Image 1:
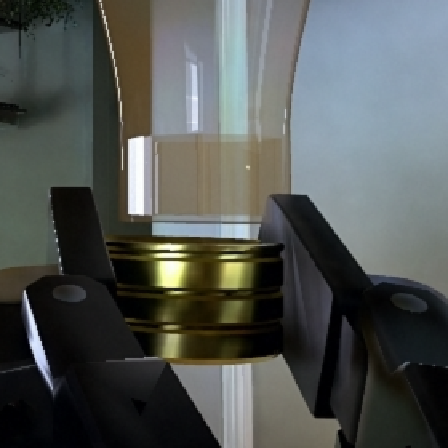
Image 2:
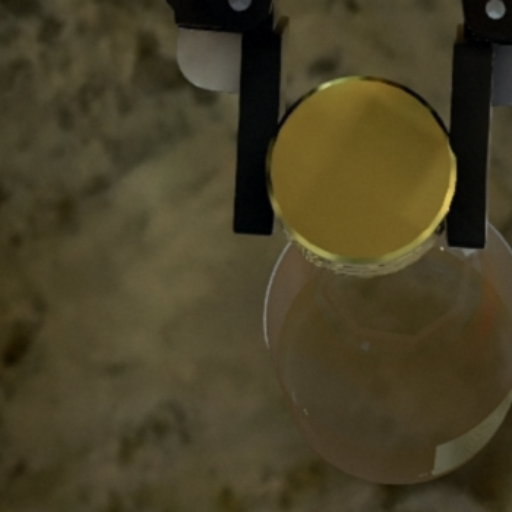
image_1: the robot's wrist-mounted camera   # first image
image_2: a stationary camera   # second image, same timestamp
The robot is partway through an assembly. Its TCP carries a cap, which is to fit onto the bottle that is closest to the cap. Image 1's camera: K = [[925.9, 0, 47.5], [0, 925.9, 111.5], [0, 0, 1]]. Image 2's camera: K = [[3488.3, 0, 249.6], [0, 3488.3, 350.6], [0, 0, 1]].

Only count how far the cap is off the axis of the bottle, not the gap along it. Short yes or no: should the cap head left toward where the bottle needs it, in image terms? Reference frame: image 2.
No
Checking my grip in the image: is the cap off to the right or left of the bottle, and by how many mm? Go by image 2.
Left, 6.3 mm
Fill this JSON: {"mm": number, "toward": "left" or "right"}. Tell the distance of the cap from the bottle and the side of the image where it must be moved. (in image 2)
{"mm": 6.3, "toward": "right"}
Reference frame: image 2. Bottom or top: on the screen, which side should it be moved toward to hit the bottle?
bottom
